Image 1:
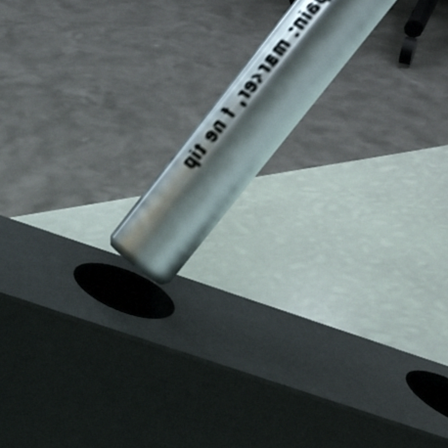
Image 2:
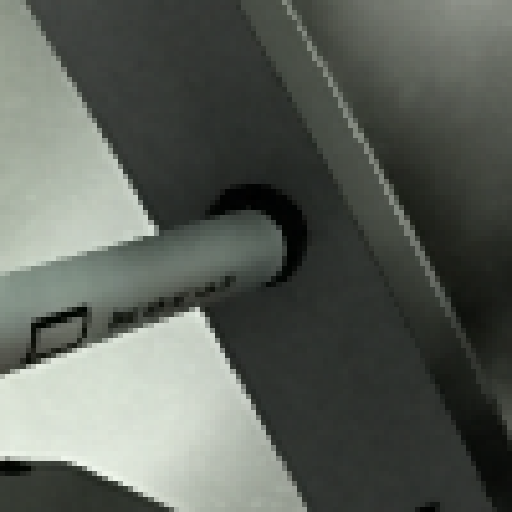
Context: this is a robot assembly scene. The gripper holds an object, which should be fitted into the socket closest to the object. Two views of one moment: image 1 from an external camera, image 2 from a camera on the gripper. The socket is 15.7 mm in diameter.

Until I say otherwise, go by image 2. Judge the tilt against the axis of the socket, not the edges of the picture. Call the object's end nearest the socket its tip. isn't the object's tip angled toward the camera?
no
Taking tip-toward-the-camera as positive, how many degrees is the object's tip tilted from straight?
-2 degrees
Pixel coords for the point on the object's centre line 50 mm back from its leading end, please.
(40, 314)
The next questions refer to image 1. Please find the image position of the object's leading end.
(135, 264)
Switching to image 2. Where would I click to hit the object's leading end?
(254, 246)
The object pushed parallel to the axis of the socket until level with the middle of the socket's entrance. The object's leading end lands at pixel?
(258, 235)
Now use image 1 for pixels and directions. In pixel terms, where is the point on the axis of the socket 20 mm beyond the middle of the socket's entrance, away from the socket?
(176, 163)
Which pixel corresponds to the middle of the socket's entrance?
(124, 289)
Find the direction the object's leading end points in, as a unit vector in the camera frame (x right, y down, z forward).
[-0.61, 0.77, 0.18]
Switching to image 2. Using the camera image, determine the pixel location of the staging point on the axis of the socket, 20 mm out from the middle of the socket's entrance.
(232, 291)
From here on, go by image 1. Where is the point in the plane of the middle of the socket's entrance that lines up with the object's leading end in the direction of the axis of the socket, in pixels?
(124, 291)
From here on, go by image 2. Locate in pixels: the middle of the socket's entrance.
(254, 236)
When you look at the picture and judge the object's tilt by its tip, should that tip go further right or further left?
The tip should go further left.
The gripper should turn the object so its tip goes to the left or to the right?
So the tip goes to the left.
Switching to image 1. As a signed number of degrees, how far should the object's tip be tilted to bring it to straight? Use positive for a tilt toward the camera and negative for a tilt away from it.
-17°
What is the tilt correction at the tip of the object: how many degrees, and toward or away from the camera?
17° away from the camera
